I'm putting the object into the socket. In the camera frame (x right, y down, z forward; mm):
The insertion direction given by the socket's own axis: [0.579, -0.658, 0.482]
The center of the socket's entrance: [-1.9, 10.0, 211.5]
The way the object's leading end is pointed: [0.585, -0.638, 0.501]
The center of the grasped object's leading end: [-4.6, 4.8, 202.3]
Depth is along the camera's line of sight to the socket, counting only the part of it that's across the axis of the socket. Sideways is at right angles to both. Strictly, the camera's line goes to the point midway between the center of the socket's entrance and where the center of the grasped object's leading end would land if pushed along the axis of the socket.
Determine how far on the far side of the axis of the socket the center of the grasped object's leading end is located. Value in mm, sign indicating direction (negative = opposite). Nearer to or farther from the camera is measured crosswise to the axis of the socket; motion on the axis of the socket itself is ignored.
-9
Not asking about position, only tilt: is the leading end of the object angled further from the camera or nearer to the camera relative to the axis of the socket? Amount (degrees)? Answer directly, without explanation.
1° further
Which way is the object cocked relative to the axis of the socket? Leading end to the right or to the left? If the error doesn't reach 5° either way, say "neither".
neither
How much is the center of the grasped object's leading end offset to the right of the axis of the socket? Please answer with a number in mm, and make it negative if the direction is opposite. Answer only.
-5
